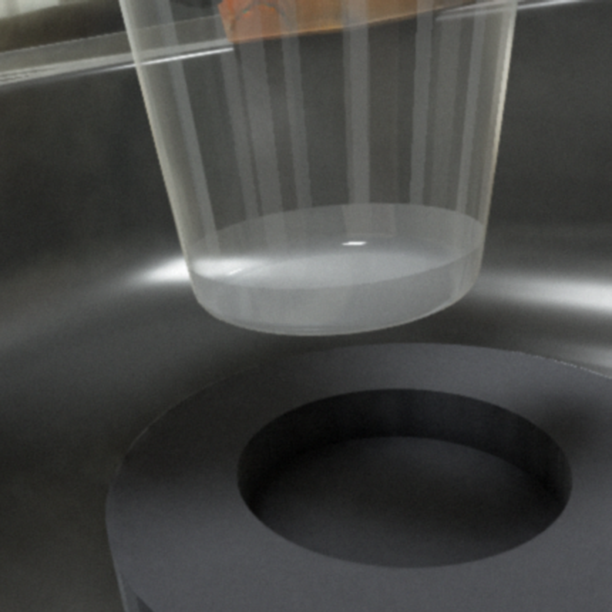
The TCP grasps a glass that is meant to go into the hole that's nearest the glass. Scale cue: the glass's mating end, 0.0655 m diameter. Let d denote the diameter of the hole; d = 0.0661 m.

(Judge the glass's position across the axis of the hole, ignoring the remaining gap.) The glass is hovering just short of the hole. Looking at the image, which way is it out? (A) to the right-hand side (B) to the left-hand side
B

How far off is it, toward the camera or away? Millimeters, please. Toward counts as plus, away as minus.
-27 mm

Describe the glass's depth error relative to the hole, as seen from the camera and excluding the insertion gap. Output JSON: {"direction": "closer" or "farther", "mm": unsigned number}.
{"direction": "farther", "mm": 27}

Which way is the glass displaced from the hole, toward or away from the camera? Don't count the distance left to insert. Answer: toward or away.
away
